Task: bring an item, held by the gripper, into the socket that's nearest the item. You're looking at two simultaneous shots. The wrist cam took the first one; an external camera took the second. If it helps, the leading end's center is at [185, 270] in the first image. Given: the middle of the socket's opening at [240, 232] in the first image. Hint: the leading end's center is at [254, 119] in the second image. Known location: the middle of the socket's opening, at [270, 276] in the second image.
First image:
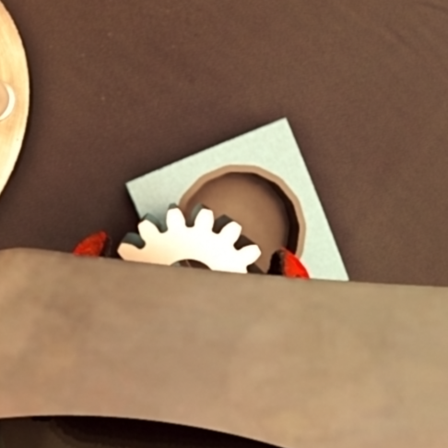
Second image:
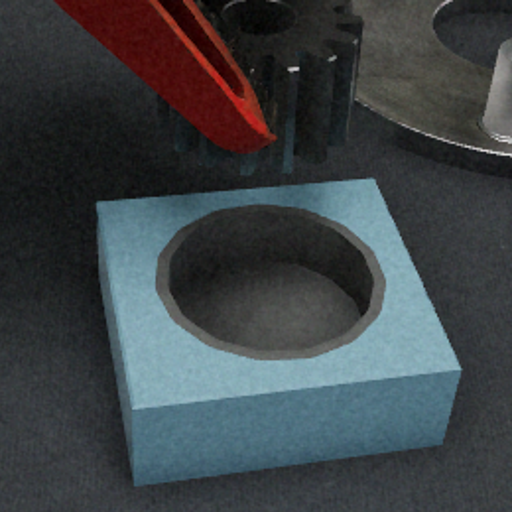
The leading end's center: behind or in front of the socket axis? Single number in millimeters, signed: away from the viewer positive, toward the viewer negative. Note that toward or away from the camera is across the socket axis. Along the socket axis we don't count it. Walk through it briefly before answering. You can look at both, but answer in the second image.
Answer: Leading end at [254, 119], socket at [270, 276]
Gap along the axis ≈ 25.5 mm
Pushed straight in, it lands at [248, 210]
Its miss has a component of 64.7 px away from the viewer
Scale that way ≈ 2.88 px/mm
Offset = 64.7 / 2.88 = 22.5 mm
Answer: 22.5
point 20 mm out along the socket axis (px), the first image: [250, 238]
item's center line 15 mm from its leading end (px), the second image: [257, 58]
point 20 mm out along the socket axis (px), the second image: [277, 205]
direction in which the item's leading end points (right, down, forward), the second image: [-0.05, 0.74, 0.67]
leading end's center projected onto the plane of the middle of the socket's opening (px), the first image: [182, 258]
